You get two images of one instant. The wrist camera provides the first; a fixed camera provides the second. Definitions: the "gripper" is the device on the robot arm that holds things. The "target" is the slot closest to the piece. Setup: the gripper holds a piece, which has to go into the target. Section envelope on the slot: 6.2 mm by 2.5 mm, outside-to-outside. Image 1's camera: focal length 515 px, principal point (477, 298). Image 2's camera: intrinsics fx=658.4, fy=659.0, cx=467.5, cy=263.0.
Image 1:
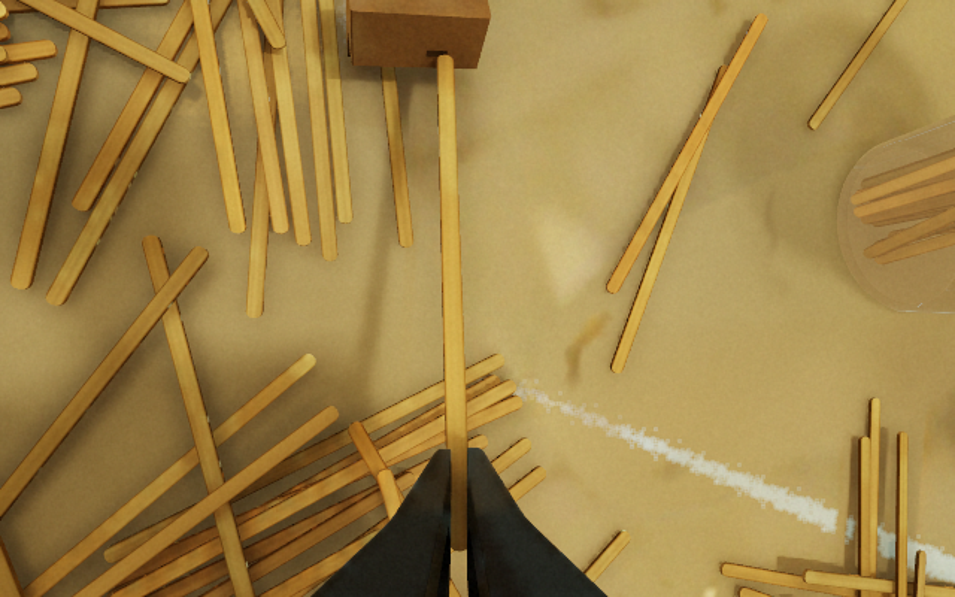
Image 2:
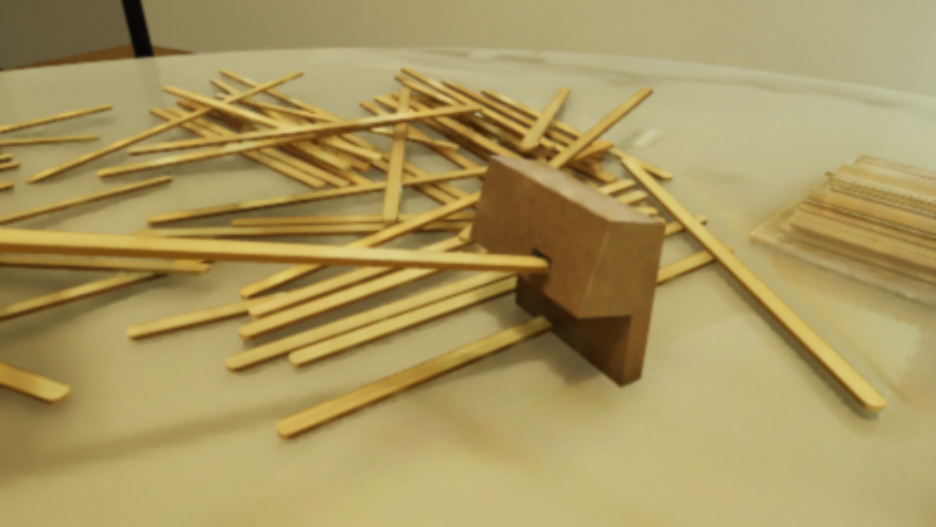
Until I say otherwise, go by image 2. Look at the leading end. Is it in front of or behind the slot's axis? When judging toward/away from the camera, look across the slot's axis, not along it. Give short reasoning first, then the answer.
Image 2: leading end at (545, 265), slot at (540, 259)
Image 1: leading end at (445, 56), slot at (436, 53)
Let g be the gap along the axis, d the offset away from image 2's camera, and s the offset downward in image 2
s ≈ 1.1 mm
In image 2 it looks -0.9 mm out along the axis: 0.74 g + 0.67 d = -0.9
In image 1 it looks 2.4 mm across the axis (right is positive): -0.99 d + 0.16 s = 2.4
Solving: g = 0.8 mm, d = -2.2 mm
Answer: In front

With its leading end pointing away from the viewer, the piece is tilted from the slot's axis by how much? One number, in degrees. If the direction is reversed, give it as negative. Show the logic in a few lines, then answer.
If it were straight, the piece would be seen about 47° from end-on
It's seen about 54° from end-on
Its tail end leans 54 - 47 = 7° away from the viewer, so its leading end points toward the viewer
Answer: -7

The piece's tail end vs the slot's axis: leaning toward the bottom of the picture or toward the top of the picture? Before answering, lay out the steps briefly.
Leading end at (545, 265)
50 mm back along its center line: (284, 253)
If it were straight, that would be at (295, 264)
The difference has a component of 11.3 px toward the top of the picture
At about 6.6 px/mm, that's 11.3 / 6.6 = 1.7 mm
Its tail end leans asin(1.7 / 50) = 2° that way, so its leading end points toward the bottom of the picture
Answer: Up
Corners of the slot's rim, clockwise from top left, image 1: (426, 50), (447, 51), (446, 57), (425, 56)
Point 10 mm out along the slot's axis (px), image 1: (441, 81)
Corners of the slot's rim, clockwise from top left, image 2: (532, 247), (552, 260), (548, 271), (529, 258)
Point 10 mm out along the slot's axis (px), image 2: (500, 258)
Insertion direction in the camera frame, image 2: [0.81, 0.00, 0.59]
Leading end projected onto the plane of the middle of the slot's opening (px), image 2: (548, 265)
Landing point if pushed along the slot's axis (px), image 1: (444, 54)
